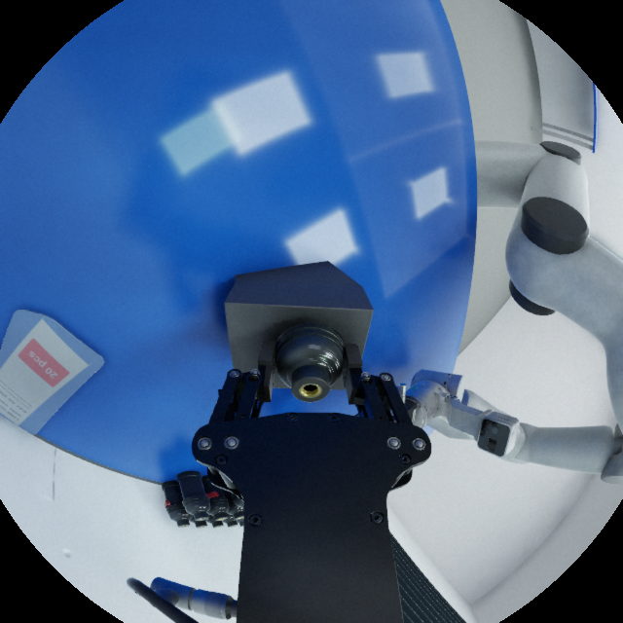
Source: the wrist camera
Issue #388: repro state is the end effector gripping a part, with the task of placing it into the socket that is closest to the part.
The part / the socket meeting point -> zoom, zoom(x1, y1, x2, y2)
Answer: zoom(240, 250, 390, 400)
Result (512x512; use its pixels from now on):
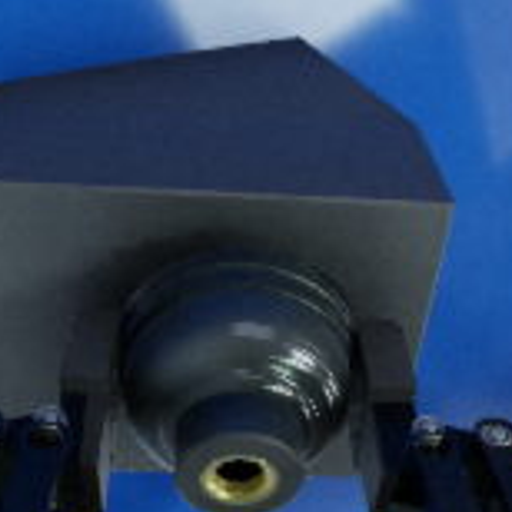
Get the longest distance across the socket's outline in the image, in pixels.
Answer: 238
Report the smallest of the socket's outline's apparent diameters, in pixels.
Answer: 182
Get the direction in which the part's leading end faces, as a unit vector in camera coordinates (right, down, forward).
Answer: [-0.02, -0.51, 0.86]
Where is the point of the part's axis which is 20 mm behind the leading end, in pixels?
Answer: [238, 427]
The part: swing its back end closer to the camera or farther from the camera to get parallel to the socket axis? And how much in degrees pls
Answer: 0.0°
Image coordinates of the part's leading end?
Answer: [235, 345]
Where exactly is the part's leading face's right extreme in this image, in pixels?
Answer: [354, 340]
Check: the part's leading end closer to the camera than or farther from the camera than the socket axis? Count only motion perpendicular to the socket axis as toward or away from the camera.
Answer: Closer
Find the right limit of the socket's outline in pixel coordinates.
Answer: [359, 344]
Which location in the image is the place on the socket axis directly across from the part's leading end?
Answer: [241, 375]
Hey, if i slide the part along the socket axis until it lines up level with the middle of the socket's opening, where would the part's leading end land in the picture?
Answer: [234, 320]
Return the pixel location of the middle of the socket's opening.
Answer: [240, 350]
